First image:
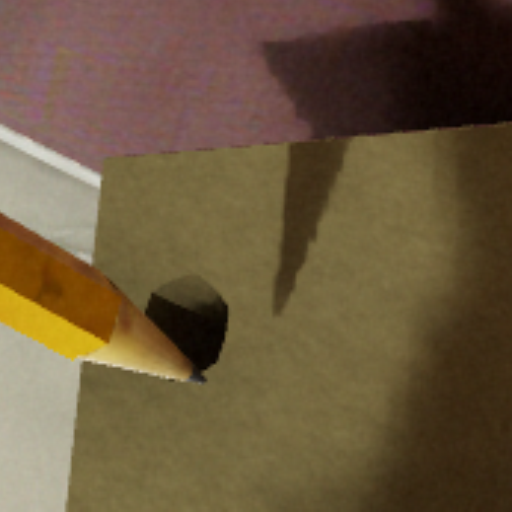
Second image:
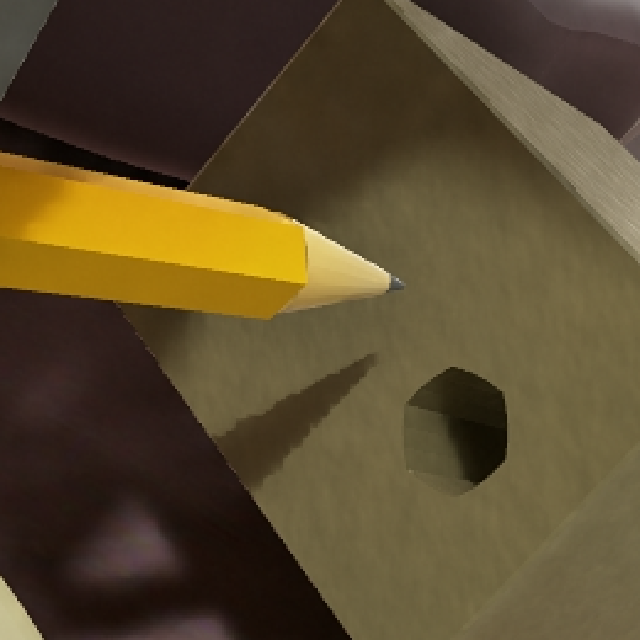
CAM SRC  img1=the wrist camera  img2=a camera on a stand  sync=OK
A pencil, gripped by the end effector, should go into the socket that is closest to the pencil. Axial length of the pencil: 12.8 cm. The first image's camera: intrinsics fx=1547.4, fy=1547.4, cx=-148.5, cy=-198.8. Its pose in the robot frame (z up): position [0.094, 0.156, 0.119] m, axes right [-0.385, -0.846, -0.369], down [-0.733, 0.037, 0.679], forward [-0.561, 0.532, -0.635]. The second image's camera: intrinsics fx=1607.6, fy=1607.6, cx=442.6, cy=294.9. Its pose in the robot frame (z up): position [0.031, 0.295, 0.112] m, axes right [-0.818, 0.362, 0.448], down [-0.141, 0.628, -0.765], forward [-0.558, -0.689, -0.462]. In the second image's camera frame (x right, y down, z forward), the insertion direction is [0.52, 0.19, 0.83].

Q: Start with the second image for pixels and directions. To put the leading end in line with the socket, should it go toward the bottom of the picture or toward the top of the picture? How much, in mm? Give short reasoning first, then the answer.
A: Leading end at [401, 285], socket at [454, 431]
Gap along the axis ≈ 7.9 mm
Pushed straight in, it lands at [452, 304]
Its miss has a component of 120.6 px toward the top of the picture
Scale that way ≈ 12.13 px/mm
Offset = 120.6 / 12.13 = 9.9 mm
Answer: 9.9 mm down
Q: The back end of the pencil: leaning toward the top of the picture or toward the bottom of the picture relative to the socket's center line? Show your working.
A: Leading end at [401, 285]
30 mm back along its center line: [137, 241]
If it were straight, that would be at [148, 192]
The difference has a component of 50.2 px toward the bottom of the picture
At about 15.71 px/mm, that's 50.2 / 15.71 = 3.2 mm
Its back end leans asin(3.2 / 30) = 6° that way, so its leading end points toward the top of the picture
Answer: down
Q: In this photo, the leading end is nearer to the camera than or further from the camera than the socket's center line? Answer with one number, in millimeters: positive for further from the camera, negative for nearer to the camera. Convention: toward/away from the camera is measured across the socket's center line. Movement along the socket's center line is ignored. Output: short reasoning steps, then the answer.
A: The second image: leading end at [401, 285], socket at [454, 431]
The first image: leading end at [203, 380], socket at [183, 326]
Let g be the gap along the axis, d the offset away from the second image's camera, and s the offset downward in the second image
s ≈ -9.9 mm
In the second image it looks 6.7 mm out along the axis: 0.52 g + 0.85 d + 0.06 s = 6.7
In the first image it looks -3.4 mm out along the axis: 0.6 g - 0.53 d + 0.61 s = -3.4
Solving: g = 7.8 mm, d = 3.8 mm
Answer: 3.8
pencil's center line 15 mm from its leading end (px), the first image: [100, 322]
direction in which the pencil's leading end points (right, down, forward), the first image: [0.71, 0.52, 0.48]
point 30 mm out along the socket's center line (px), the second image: [222, 375]
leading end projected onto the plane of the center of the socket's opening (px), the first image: [250, 400]
